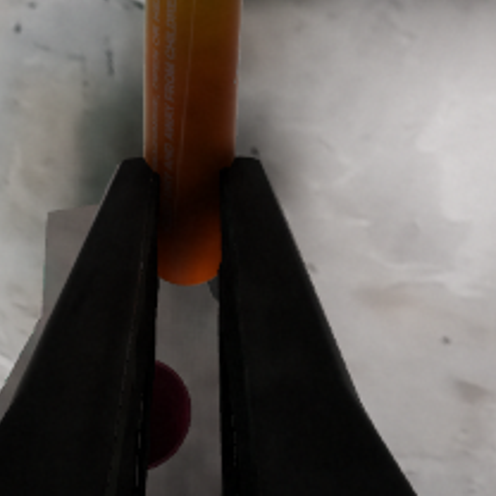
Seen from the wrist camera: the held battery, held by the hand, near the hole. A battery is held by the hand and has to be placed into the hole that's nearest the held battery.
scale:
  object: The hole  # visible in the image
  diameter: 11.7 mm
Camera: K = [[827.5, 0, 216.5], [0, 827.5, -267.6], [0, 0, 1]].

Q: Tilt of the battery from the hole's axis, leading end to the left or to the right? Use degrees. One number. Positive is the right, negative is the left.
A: 0
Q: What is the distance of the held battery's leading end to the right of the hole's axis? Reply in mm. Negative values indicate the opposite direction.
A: 5.3
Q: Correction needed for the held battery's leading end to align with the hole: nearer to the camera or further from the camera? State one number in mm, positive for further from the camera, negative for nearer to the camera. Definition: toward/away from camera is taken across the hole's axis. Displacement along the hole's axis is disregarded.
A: -3.3
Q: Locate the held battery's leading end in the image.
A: (186, 256)
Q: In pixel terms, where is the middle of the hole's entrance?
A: (138, 411)
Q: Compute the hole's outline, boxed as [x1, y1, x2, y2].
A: [88, 362, 187, 466]
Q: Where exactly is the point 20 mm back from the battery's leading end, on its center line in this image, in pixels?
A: (190, 112)
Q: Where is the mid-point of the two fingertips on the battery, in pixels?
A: (188, 218)
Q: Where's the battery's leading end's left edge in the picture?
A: (143, 257)
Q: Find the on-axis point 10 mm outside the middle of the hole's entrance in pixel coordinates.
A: (139, 347)
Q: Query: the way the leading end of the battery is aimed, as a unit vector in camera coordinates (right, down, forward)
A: [-0.03, 0.96, 0.27]
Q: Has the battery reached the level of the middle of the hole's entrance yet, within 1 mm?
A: No
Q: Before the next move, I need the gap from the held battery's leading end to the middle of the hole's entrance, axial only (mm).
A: 19.7
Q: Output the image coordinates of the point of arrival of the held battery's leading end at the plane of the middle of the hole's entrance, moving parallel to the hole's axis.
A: (182, 382)
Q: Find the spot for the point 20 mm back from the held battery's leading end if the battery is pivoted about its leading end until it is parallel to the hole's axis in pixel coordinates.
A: (191, 113)
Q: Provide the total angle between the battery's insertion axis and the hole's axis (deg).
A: 1
